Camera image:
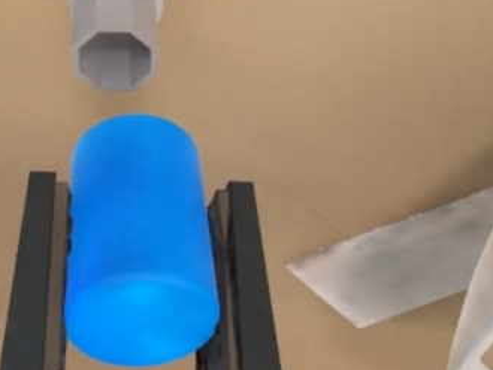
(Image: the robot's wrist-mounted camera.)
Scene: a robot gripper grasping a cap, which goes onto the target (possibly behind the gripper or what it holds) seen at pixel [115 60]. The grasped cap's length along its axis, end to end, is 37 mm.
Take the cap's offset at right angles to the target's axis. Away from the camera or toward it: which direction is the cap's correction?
Toward the camera.
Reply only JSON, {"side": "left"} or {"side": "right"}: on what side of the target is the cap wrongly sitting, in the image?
{"side": "right"}
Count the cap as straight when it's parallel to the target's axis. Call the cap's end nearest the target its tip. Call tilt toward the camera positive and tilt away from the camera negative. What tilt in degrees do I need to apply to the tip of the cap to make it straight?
+6°
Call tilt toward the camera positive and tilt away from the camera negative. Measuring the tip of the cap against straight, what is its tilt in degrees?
-6°
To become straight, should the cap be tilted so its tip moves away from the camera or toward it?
It should be tilted so its tip moves toward the camera.
